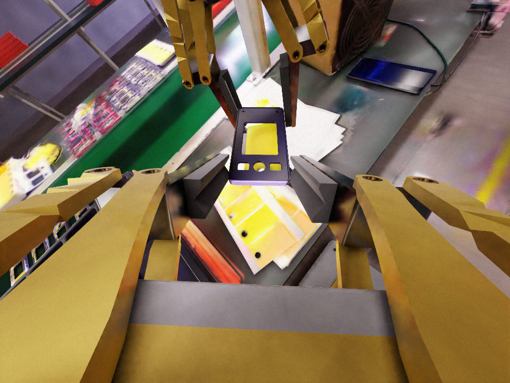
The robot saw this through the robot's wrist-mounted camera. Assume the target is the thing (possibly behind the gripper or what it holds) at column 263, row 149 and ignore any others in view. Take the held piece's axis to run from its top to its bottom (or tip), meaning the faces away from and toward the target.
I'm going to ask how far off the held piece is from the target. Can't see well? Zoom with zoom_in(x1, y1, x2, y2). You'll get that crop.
zoom_in(180, 60, 330, 210)
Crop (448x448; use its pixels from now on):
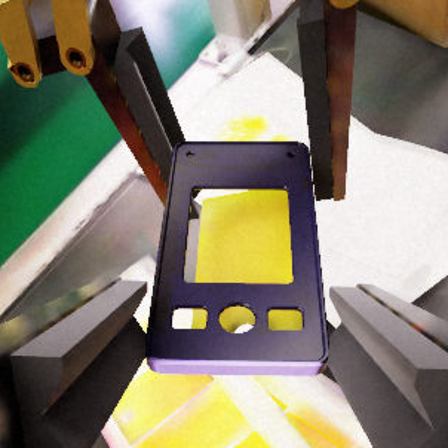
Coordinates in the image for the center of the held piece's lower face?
(238, 247)
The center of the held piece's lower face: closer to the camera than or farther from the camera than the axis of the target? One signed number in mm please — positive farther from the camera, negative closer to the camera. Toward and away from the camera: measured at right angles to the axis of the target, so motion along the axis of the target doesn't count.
-7.5
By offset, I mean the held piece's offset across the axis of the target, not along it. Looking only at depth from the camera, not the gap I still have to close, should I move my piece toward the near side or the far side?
Toward the far side.
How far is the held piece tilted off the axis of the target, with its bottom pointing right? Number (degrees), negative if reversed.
-16
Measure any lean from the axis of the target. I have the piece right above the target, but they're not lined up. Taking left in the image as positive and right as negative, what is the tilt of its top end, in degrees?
-16°
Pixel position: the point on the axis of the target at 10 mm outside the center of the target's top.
(243, 252)
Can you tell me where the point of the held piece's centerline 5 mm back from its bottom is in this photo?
(238, 236)
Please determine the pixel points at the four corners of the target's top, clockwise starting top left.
(202, 198), (306, 180), (309, 356), (186, 364)
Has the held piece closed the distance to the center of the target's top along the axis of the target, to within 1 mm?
No
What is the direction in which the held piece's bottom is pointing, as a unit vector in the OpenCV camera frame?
[0.01, 0.49, 0.87]
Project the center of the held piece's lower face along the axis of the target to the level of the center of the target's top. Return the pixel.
(251, 284)
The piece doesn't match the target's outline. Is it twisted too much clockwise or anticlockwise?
anticlockwise
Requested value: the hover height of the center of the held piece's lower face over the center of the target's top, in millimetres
21.5
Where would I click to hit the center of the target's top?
(249, 268)
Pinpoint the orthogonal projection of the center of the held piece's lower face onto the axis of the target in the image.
(236, 231)
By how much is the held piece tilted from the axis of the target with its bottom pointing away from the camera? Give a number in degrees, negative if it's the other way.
-3
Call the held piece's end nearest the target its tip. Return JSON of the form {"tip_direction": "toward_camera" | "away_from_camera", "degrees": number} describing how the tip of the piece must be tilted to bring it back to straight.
{"tip_direction": "away_from_camera", "degrees": 3}
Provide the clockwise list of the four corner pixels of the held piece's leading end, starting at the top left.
(175, 155), (306, 156), (327, 378), (145, 374)
